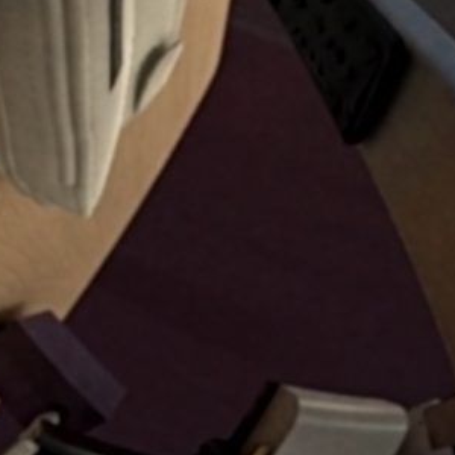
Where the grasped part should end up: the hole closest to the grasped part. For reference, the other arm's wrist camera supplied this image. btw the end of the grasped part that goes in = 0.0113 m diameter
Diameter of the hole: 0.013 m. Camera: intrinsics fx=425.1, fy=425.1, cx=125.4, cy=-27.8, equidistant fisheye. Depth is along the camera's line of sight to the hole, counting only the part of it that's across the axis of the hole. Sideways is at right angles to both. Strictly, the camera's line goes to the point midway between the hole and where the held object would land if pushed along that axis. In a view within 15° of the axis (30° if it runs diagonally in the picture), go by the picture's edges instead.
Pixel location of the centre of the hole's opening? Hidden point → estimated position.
(57, 412)

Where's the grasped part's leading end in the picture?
(55, 413)

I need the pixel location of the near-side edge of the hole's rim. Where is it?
(63, 406)

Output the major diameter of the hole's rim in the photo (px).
22

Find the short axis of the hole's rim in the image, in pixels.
17

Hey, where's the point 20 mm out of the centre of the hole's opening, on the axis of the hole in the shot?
(45, 423)

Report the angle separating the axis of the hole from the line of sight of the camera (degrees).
29

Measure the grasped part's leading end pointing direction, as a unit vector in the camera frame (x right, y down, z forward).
[0.08, 0.64, 0.77]

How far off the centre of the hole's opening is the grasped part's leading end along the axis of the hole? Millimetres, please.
1.9 mm

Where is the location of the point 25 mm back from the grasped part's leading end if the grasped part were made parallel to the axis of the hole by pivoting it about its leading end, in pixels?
(40, 426)

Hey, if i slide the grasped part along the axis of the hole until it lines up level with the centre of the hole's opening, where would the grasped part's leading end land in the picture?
(56, 412)

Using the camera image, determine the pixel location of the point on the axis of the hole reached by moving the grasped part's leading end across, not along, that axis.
(56, 413)

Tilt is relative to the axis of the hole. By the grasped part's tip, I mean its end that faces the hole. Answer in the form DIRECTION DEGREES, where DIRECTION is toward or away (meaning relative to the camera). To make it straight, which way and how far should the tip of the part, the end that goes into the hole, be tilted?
toward 5

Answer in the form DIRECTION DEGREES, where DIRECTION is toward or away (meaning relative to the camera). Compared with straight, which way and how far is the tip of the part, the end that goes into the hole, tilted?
away 5
